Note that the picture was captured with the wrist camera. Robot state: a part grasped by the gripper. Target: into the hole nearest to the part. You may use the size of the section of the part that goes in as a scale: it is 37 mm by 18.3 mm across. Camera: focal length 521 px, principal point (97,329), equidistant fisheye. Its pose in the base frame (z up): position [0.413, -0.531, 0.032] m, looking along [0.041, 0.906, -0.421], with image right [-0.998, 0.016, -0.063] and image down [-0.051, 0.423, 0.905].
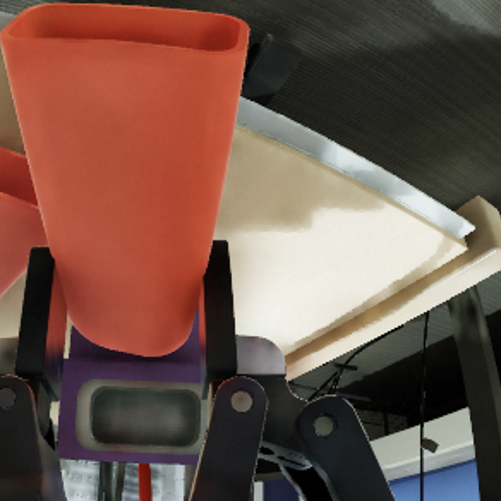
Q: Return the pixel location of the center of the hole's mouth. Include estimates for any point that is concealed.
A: (145,416)

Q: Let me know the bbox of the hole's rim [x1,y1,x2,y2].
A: [87, 385, 201, 447]

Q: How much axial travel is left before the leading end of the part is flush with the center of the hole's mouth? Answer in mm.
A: Can't tell exactly from nearly end-on: probably 4 to 23 mm. A side view would help.

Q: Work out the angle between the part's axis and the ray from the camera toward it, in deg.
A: 34 degrees

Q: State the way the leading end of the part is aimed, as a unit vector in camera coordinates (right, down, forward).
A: [0.06, 0.56, 0.82]

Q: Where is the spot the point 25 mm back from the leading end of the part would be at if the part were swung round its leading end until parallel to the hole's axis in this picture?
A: (133,317)

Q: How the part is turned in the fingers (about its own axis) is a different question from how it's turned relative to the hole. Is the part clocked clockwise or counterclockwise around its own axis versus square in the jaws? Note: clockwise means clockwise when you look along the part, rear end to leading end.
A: clockwise

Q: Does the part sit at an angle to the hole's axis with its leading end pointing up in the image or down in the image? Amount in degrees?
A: down, 22 degrees

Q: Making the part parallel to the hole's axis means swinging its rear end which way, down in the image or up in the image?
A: down

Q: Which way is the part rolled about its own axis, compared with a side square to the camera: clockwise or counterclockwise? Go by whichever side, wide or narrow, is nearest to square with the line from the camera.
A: clockwise

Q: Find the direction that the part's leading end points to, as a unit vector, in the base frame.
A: [-0.06, 0.99, 0.16]

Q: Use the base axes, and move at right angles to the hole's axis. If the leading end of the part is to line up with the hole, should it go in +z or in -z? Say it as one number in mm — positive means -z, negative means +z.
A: -24.7

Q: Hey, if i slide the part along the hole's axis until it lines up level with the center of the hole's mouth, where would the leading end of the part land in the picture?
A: (131,345)

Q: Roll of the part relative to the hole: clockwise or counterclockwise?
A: clockwise

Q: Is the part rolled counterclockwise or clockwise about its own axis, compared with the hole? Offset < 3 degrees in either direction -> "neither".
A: clockwise

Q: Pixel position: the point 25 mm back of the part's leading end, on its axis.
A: (131,286)

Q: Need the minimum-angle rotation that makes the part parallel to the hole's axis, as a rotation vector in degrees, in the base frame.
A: [-22, -1, -2]

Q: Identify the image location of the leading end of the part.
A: (132,335)

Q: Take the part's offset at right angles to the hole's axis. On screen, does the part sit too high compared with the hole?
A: Yes

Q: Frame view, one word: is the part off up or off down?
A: up
